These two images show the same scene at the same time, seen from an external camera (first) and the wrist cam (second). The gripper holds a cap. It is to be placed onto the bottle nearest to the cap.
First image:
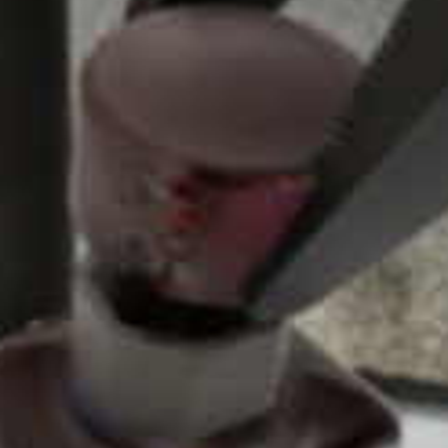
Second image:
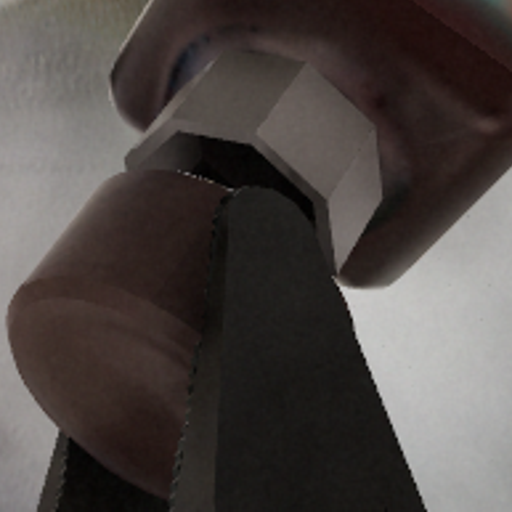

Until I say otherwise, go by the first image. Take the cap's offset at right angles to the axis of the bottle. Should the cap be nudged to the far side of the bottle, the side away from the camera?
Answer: No
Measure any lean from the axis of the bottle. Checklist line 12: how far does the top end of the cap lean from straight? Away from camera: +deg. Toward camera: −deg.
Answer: -4°
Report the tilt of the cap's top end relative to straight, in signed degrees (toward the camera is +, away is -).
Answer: +4°
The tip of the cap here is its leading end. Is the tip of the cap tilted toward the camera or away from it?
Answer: away
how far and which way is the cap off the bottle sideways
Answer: 2.0 mm right
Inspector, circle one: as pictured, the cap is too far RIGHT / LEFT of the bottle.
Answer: Right
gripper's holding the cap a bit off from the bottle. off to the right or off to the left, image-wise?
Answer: to the right
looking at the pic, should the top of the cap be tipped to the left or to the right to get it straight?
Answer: left
